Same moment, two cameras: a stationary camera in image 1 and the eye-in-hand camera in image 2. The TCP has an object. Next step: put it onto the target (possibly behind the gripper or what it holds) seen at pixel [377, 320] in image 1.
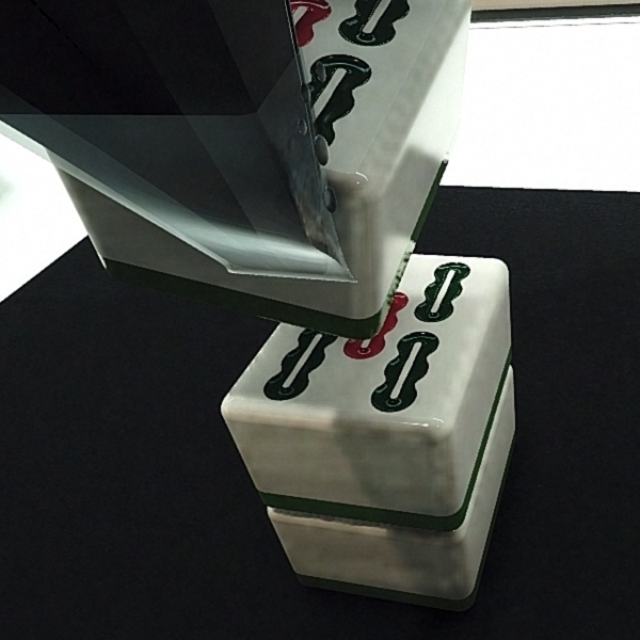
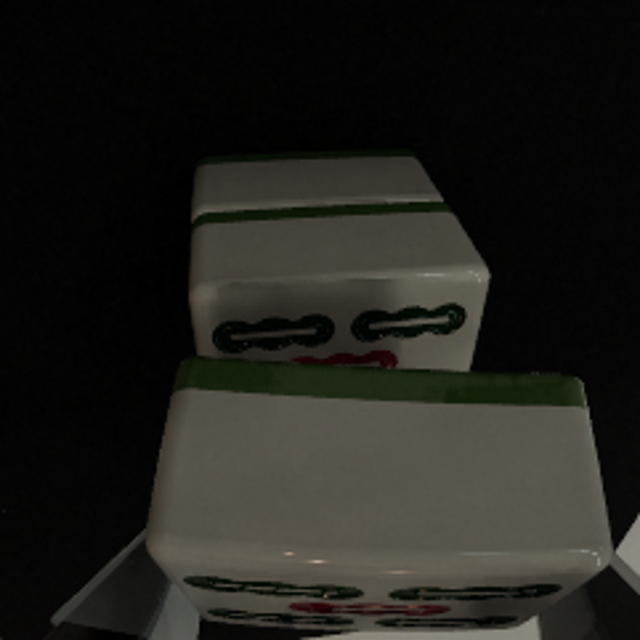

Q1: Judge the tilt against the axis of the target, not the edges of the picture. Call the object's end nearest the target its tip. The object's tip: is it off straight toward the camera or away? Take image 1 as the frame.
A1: Away, by 16.3°.
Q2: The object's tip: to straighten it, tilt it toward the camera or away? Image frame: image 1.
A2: Toward, by 16.3°.
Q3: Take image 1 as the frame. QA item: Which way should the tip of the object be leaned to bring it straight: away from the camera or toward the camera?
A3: The tip should be leaned 16.3° toward the camera.
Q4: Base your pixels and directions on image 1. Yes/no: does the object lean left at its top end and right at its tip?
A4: no
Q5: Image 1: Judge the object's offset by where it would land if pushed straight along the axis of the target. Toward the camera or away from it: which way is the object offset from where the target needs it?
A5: Away
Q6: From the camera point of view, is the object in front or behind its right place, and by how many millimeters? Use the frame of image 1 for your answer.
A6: Behind, 2.9 mm
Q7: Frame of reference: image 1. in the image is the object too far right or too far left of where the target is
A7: too far left
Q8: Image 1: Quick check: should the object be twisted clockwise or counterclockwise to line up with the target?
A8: clockwise
